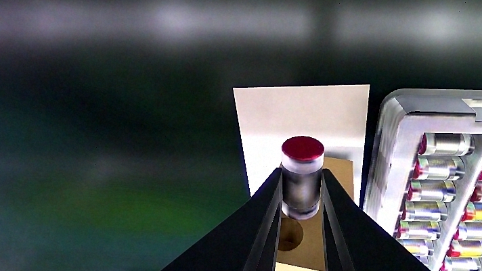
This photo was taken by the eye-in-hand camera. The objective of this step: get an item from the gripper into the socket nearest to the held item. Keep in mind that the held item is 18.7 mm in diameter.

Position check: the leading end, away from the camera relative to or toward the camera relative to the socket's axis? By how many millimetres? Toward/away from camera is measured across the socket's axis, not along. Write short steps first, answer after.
Leading end at (299, 205), socket at (285, 233)
Gap along the axis ≈ 21.2 mm
Pushed straight in, it lands at (297, 233)
Its miss has a component of 0.2 px toward the camera
Scale that way ≈ 1.74 px/mm
Offset = 0.2 / 1.74 = 0.1 mm
Answer: 0.1 mm toward
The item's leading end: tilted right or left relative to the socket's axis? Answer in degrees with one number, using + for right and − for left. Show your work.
Leading end at (299, 205)
30 mm back along its center line: (302, 153)
If it were straight, that would be at (303, 155)
The difference has a component of 1.1 px left
At about 2.27 px/mm, that's 1.1 / 2.27 = 0.5 mm
Its back end leans asin(0.5 / 30) = 1° that way, so its leading end points right
Answer: 1
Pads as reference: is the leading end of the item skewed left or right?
left
